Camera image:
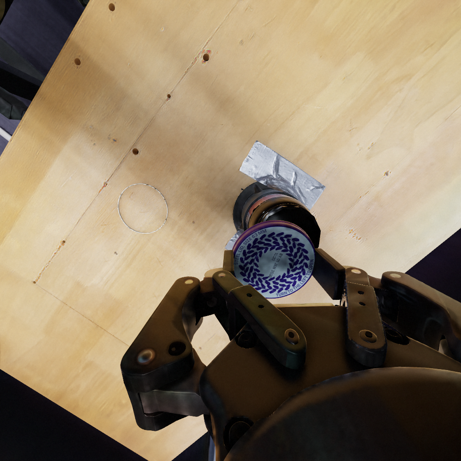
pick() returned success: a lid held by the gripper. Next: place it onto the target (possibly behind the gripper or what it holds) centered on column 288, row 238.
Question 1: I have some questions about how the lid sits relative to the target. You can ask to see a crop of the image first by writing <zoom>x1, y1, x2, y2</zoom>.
<zoom>200, 200, 360, 360</zoom>
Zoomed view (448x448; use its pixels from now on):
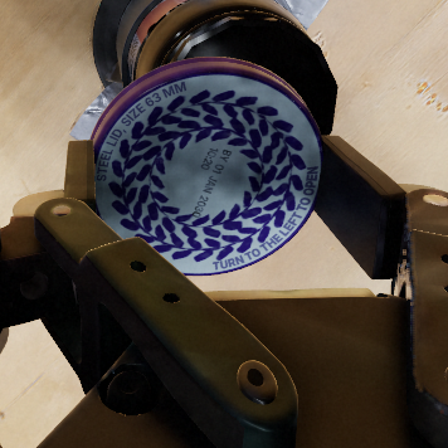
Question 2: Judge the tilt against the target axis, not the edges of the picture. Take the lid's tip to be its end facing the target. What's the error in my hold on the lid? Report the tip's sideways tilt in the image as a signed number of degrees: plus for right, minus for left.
-2°
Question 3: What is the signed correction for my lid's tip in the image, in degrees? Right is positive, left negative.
2°
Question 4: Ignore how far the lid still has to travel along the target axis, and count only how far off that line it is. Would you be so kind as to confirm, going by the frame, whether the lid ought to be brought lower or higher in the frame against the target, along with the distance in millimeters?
Higher, 10 mm
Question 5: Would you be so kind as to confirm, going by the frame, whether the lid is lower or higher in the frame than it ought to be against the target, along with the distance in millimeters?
Lower, 10 mm
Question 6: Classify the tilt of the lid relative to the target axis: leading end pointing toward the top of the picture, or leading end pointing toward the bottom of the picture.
up
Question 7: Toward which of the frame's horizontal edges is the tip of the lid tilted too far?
Toward the top edge
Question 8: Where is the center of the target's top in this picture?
(247, 106)
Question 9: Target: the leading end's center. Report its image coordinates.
(201, 166)
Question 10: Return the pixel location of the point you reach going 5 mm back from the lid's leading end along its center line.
(204, 175)
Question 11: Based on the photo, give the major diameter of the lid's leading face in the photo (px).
236 px
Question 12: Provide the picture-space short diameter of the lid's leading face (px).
202 px
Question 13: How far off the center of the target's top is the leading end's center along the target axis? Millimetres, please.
29 mm
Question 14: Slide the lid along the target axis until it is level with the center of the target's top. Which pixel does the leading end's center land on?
(186, 133)
